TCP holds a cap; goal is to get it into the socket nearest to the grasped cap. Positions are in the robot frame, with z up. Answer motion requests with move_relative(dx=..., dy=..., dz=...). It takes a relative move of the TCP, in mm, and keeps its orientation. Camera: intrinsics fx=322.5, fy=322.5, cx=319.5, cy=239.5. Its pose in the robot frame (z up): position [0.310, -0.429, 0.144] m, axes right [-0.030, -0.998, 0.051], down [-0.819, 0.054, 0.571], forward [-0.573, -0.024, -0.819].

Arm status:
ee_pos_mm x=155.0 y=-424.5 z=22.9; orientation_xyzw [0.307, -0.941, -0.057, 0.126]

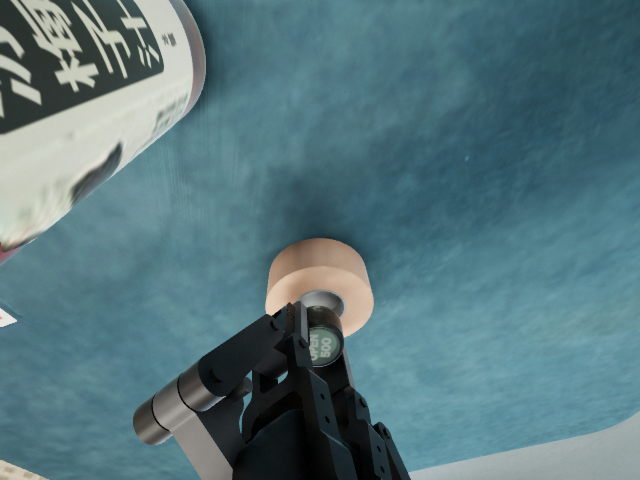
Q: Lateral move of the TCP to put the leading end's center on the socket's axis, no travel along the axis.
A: move_relative(dx=-1.9, dy=-2.7, dz=0.0)

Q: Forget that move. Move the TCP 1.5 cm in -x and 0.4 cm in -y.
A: move_relative(dx=-15.0, dy=-4.0, dz=0.0)
